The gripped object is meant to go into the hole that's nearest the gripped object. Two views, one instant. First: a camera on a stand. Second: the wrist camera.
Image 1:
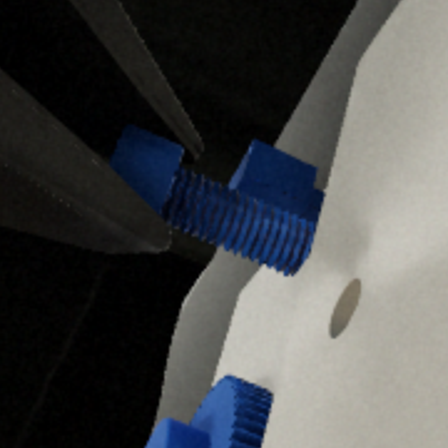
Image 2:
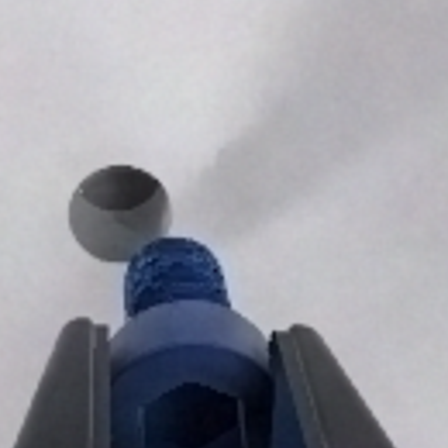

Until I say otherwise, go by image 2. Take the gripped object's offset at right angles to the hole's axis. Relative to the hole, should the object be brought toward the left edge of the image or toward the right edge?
It should be brought toward the left edge.

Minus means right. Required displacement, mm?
3.9 mm

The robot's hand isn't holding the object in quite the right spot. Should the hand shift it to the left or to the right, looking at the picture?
It should shift it to the left.

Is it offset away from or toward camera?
Away

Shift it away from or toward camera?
Toward
